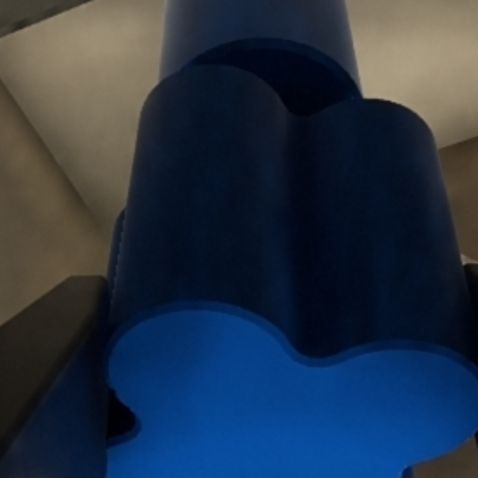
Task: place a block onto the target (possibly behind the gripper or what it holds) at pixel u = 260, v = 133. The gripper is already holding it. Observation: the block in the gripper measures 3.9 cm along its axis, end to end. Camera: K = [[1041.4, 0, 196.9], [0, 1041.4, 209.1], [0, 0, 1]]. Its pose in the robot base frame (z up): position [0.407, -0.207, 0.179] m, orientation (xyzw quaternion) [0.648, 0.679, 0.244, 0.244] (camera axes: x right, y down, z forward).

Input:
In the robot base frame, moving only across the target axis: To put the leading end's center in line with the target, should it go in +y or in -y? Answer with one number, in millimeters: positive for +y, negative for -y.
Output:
-0.6

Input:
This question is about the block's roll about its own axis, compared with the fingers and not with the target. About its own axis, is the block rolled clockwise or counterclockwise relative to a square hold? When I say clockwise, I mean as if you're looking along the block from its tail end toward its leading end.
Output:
Clockwise

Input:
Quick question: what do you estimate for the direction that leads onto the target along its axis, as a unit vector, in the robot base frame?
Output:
[0.00, 0.00, -1.00]

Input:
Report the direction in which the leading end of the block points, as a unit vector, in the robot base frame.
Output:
[0.01, 0.03, -1.00]

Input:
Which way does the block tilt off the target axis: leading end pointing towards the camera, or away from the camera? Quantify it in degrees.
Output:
1° away

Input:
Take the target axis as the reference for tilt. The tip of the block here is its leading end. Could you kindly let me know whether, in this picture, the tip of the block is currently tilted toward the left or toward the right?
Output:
The tip is tilted toward the right.

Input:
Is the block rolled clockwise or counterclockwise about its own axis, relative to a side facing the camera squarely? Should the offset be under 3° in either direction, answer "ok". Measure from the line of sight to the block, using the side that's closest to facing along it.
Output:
Clockwise

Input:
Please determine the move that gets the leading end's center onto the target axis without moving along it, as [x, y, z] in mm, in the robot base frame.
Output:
[-0.4, -0.6, 0.0]
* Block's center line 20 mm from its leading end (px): (269, 311)
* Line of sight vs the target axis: 36°
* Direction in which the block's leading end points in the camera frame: [0.04, -0.64, 0.77]
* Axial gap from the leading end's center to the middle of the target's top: 13.2 mm
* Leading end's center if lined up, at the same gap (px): (263, 195)
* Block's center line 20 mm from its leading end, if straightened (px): (274, 312)
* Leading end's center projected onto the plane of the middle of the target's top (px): (264, 136)
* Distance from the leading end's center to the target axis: 0.7 mm
